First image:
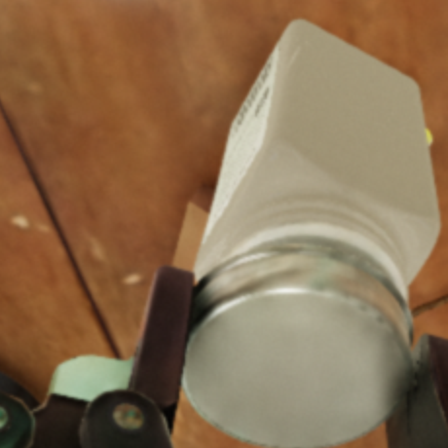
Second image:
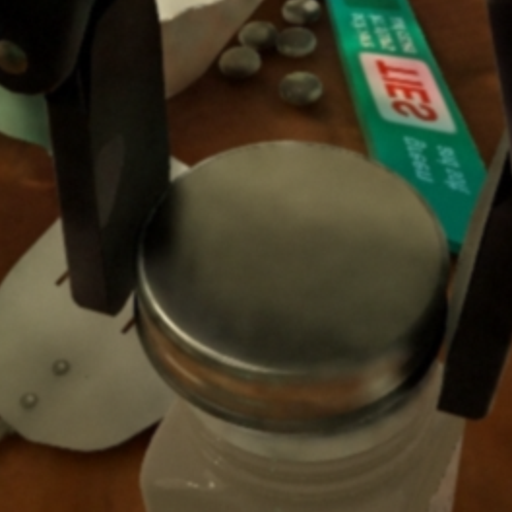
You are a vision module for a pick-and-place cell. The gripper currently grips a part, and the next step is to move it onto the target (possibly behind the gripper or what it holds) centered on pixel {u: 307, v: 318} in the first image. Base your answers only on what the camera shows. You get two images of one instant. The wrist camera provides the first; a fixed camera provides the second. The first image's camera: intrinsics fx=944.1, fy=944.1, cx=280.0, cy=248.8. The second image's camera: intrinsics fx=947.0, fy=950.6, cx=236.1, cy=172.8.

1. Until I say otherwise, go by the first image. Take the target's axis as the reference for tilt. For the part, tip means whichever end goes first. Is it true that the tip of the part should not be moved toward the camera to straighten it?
Yes

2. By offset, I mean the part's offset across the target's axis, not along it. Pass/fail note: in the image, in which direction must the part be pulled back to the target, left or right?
Right

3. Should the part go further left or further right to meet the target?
right

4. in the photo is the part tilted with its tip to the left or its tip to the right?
left

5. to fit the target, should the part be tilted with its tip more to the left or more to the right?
right
